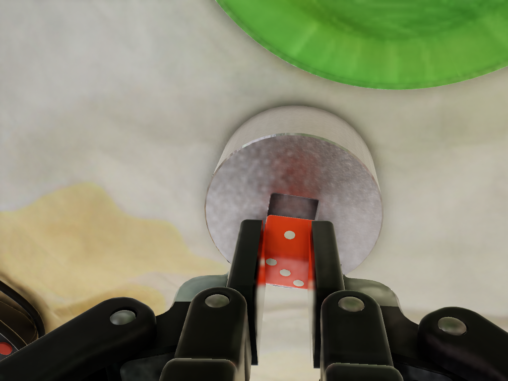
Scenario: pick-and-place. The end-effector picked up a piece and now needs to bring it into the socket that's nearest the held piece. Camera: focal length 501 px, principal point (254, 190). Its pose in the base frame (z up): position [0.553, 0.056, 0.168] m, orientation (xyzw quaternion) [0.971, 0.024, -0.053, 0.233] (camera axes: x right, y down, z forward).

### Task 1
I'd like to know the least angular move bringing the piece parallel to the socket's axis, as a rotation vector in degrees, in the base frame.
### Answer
[-17, 3, 0]

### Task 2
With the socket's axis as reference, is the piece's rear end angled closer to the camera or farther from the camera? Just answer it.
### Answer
farther

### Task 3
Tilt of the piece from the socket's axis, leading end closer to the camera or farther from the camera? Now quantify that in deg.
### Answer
17.2° closer

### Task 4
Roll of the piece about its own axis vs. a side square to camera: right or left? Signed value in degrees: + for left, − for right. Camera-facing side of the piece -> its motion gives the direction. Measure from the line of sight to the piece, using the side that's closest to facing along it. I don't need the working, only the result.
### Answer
3.2

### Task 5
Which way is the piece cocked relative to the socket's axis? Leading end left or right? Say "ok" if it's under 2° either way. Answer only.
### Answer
right

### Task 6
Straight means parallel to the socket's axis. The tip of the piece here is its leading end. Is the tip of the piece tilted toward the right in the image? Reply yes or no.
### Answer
yes

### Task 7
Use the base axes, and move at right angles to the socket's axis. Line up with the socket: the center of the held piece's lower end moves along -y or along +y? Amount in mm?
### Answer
0 mm

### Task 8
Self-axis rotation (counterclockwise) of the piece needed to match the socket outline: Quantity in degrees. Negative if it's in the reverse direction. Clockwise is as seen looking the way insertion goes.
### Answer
-4.8

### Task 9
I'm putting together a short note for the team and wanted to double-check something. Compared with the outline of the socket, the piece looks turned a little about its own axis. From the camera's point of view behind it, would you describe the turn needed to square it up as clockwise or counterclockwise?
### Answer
Clockwise

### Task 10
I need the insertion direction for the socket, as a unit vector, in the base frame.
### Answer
[0.00, 0.00, -1.00]

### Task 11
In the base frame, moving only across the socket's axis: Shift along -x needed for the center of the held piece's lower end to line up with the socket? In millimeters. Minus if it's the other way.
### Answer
0

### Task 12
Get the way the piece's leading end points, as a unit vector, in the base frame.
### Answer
[0.06, 0.29, -0.95]

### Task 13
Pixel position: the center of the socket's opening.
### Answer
(292, 217)

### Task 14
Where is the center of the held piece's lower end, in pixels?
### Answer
(291, 232)

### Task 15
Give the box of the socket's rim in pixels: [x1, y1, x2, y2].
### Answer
[263, 191, 321, 242]

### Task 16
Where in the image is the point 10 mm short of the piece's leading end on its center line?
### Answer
(287, 257)

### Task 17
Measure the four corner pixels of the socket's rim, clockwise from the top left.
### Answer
(270, 191), (321, 199), (312, 242), (263, 234)

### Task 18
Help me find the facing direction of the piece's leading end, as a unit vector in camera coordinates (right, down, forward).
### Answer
[0.17, -0.69, 0.71]

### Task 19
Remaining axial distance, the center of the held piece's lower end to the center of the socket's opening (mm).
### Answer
9 mm

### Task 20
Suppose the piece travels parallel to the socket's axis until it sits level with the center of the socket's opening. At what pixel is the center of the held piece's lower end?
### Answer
(292, 218)

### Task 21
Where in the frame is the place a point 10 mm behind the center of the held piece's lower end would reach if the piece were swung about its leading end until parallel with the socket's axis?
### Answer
(289, 250)

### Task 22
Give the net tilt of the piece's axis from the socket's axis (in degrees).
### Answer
17.4
